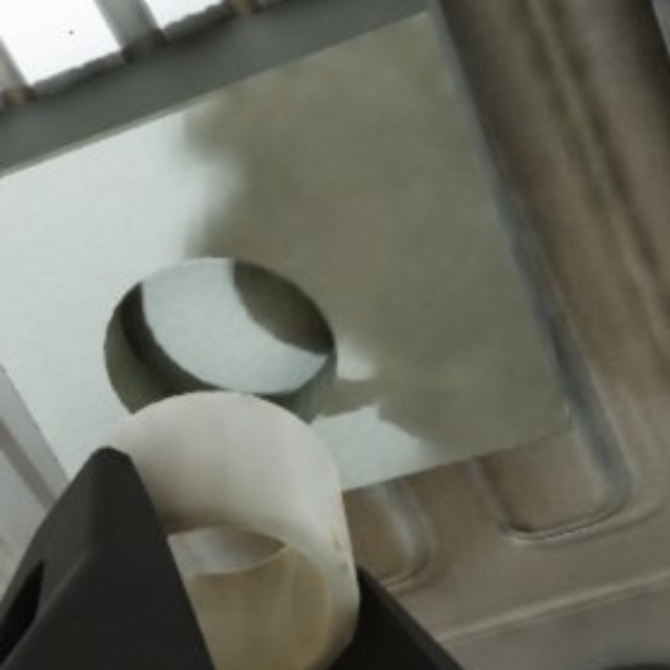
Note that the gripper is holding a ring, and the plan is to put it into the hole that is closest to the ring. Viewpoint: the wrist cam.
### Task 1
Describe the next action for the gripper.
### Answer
Swing the ring's back end 7.7 deg left, pivoting on its leading end. Move the ring 1.8 mm left. Then guide it straight in.
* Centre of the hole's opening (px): [219, 361]
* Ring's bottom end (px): [211, 493]
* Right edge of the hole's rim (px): [335, 381]
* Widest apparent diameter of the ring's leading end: 254 px
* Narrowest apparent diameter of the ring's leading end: 198 px
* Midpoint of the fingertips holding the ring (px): [206, 546]
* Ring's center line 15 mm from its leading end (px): [215, 583]
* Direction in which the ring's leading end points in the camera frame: [-0.03, -0.54, 0.84]
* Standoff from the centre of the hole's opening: 27.8 mm
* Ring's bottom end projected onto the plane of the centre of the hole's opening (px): [233, 362]
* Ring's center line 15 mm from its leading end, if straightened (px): [196, 582]
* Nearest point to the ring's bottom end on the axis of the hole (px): [195, 491]
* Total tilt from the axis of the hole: 7.7 deg
